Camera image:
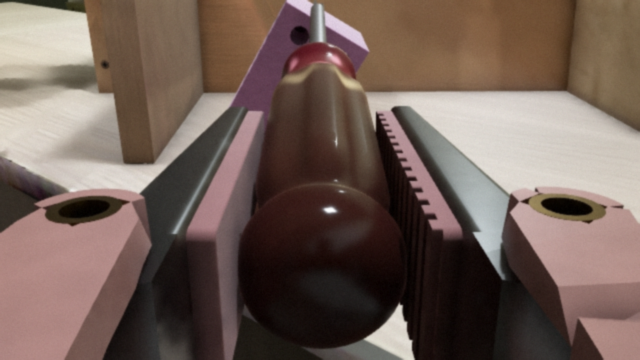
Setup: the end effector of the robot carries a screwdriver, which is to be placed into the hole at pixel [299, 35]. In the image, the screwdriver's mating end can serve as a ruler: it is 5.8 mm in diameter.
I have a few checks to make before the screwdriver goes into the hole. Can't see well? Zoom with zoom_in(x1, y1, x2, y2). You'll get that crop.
zoom_in(260, 0, 360, 100)
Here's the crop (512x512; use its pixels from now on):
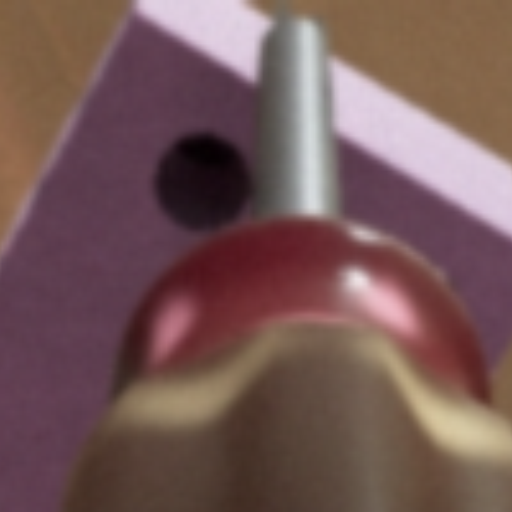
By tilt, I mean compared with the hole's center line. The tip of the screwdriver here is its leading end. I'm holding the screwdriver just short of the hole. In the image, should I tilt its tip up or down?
Down
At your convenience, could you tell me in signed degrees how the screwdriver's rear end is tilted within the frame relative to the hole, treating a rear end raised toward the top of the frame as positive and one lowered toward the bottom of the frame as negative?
-4°
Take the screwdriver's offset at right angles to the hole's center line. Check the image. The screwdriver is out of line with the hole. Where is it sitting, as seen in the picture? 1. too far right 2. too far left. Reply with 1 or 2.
1
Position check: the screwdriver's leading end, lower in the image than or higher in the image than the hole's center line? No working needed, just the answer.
higher
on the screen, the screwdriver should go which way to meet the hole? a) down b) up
a
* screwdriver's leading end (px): [293, 31]
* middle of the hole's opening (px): [202, 183]
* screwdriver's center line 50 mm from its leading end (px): [296, 168]
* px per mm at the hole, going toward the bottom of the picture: 11.1
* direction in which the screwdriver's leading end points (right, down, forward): [-0.01, -0.47, 0.88]
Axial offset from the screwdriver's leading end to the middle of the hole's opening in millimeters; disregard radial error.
Unclear from nearly end-on: roughly 0 to 25 mm. A look from the side would settle it.
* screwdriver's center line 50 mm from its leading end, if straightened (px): [298, 117]
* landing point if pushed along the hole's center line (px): [292, 11]
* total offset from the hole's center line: 17.3 mm
